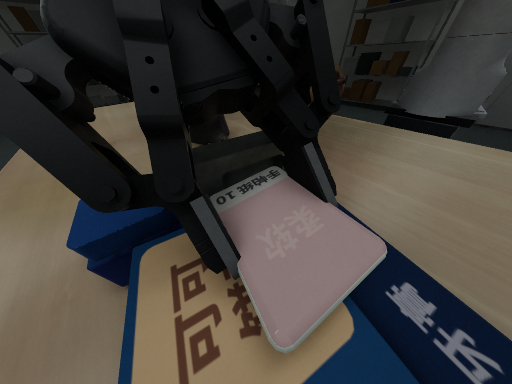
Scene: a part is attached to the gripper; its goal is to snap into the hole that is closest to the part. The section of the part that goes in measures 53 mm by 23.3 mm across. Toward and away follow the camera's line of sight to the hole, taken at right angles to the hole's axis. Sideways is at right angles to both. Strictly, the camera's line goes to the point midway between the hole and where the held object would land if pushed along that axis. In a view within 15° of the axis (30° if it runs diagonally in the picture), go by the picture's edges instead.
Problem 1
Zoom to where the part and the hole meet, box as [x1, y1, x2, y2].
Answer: [160, 100, 440, 380]
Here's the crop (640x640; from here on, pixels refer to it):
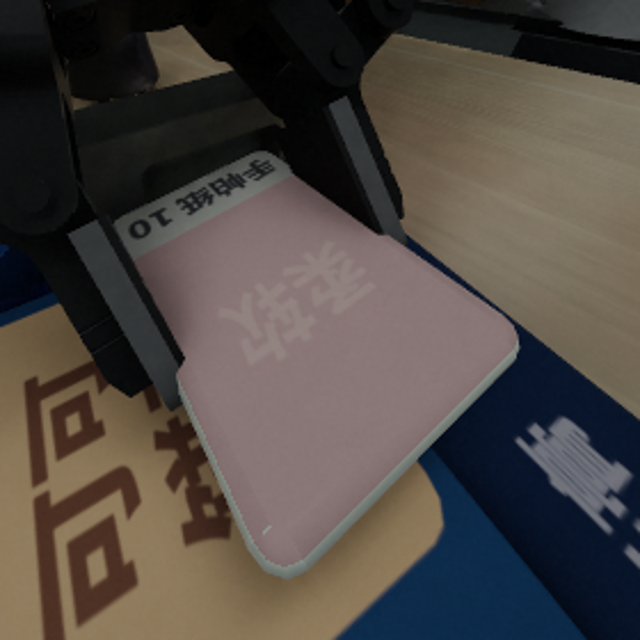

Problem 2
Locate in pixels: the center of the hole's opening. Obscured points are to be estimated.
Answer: (218, 173)

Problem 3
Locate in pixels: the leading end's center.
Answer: (195, 205)

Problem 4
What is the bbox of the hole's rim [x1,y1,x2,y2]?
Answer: [138, 120, 283, 227]

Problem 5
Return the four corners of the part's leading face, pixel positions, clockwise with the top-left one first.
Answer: (108, 219), (260, 145), (263, 194), (132, 263)

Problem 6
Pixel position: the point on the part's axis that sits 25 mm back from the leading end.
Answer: (239, 260)

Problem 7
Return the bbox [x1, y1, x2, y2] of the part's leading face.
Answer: [108, 145, 263, 263]

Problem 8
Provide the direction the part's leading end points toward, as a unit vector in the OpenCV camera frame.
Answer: [-0.50, -0.58, 0.64]

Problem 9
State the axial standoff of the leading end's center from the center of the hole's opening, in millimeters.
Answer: 13

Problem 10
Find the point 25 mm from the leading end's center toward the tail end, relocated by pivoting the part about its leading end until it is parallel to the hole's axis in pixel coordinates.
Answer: (239, 258)

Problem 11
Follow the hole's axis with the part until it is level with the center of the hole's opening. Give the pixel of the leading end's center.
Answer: (177, 183)

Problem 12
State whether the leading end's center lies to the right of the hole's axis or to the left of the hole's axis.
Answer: Left

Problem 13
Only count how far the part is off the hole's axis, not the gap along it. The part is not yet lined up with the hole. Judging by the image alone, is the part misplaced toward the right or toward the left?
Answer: Toward the left

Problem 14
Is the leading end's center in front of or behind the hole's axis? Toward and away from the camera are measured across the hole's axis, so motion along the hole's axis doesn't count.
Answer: In front

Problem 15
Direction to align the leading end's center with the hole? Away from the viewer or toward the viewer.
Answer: Away

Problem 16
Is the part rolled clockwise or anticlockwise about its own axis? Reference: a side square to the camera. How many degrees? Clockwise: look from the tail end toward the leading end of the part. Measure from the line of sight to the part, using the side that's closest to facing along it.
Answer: 16° clockwise

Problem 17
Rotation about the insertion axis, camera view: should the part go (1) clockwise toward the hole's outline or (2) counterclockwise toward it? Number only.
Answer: 1
